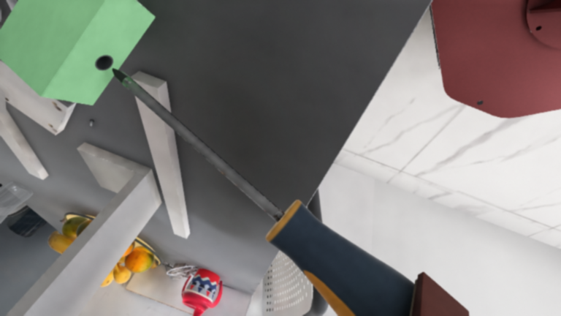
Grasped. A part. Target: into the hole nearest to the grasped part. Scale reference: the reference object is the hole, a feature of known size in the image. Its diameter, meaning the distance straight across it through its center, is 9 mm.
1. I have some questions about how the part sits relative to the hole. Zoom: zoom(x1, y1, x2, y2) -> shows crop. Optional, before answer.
zoom(80, 30, 180, 130)
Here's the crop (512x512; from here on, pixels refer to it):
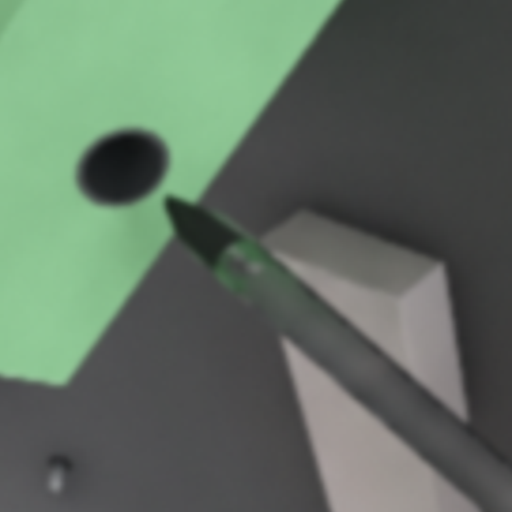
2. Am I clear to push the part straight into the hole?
Not yet. Swing the part's tail end 4 deg to the far side, pivoting on its leading end. Then slide it straight in.
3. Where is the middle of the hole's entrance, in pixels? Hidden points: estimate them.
[124, 168]
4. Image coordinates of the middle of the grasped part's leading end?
[169, 199]
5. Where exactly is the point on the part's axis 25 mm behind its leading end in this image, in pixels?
[321, 333]
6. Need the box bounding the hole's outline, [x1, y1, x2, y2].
[83, 134, 163, 201]
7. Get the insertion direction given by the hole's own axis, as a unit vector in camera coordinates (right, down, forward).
[-0.75, -0.66, 0.05]
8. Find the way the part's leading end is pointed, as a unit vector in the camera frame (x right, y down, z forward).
[-0.76, -0.64, 0.11]
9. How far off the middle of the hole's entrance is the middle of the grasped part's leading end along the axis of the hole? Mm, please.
6.3 mm
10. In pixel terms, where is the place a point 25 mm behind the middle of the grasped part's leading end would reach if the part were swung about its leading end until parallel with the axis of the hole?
[327, 341]
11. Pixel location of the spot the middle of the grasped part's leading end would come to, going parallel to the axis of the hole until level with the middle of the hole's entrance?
[130, 164]
